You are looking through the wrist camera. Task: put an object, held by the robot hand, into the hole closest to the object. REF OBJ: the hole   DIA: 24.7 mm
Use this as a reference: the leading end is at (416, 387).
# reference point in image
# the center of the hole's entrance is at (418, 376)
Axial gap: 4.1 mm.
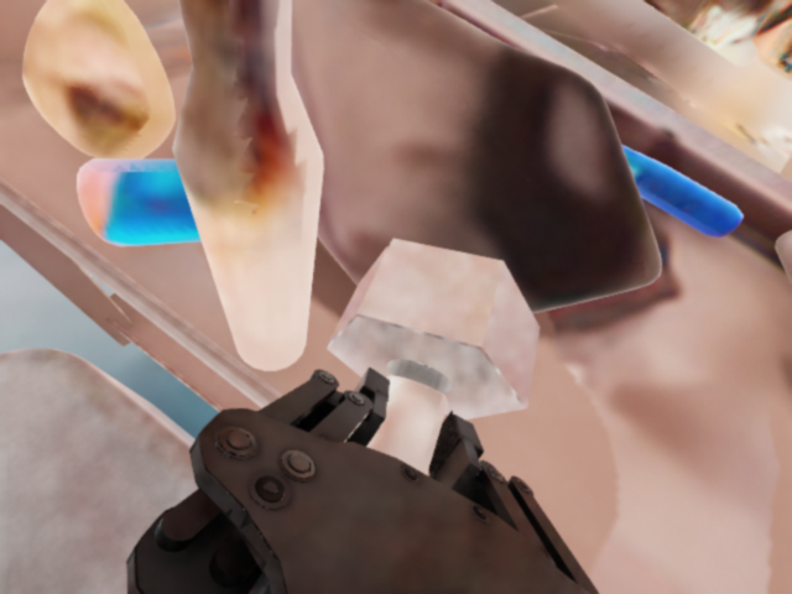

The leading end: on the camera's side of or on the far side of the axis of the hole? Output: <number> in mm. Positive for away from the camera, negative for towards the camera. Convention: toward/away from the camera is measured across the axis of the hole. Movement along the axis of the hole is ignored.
-0.3
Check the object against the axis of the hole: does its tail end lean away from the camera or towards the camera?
Away
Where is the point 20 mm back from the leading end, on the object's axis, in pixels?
(397, 443)
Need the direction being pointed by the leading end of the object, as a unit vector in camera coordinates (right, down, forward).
[0.34, -0.87, 0.35]
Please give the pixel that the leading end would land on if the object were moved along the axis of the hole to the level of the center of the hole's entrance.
(420, 377)
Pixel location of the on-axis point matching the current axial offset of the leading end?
(415, 387)
